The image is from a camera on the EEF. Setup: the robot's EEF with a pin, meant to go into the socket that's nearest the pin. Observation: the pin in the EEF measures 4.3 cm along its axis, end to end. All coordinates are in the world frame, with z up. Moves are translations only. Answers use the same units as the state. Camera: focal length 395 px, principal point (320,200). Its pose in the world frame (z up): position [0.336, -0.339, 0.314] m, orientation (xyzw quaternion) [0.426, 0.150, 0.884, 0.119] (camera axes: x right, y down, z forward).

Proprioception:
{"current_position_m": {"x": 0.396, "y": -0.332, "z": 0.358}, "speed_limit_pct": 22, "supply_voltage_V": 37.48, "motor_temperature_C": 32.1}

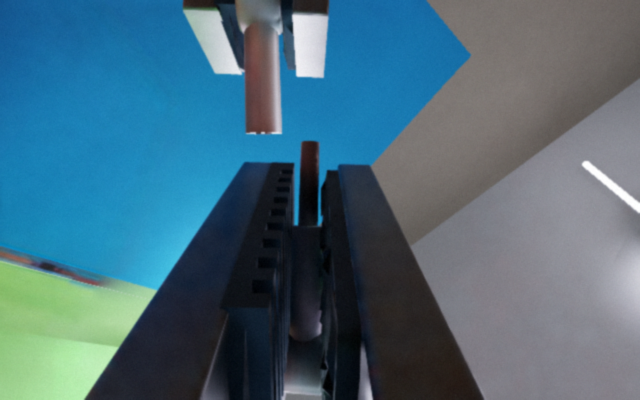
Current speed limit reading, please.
22%

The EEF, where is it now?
{"x": 0.396, "y": -0.332, "z": 0.358}
